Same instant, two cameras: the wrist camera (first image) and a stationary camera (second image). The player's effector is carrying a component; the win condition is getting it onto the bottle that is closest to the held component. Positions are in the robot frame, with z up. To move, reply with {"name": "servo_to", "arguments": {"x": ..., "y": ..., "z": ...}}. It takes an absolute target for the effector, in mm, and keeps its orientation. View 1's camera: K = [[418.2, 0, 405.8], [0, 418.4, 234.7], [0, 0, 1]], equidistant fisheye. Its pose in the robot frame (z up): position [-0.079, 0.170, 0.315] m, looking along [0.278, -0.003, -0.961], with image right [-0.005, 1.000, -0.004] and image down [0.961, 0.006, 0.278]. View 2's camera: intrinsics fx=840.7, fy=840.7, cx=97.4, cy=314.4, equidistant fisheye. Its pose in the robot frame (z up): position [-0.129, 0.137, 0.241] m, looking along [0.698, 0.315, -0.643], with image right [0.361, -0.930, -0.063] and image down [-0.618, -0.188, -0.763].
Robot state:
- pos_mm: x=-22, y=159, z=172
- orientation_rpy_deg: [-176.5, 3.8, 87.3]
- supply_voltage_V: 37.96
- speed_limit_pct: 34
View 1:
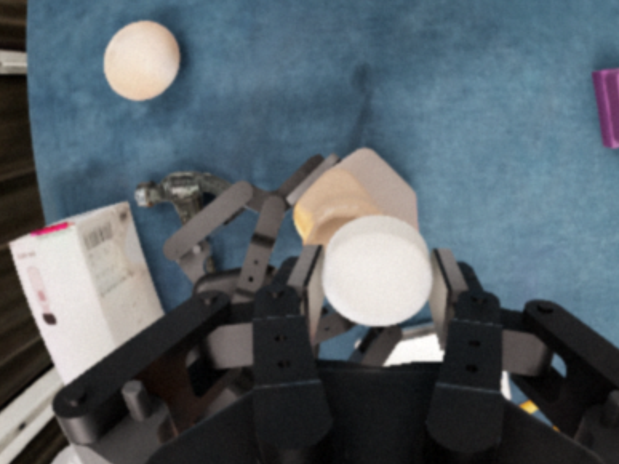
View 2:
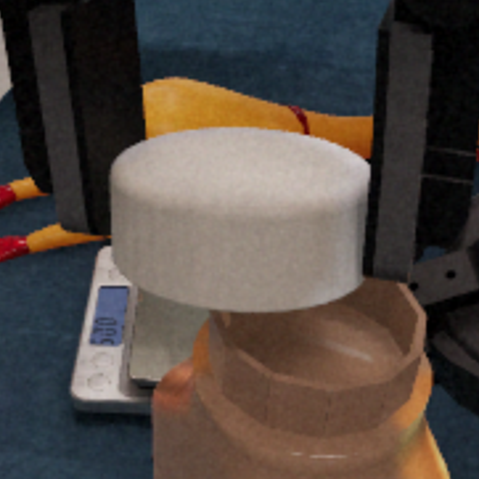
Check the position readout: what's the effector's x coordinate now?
-22 mm

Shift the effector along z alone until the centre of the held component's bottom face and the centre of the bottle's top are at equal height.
{"name": "servo_to", "arguments": {"x": -22, "y": 159, "z": 164}}

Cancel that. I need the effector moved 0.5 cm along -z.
{"name": "servo_to", "arguments": {"x": -22, "y": 159, "z": 167}}
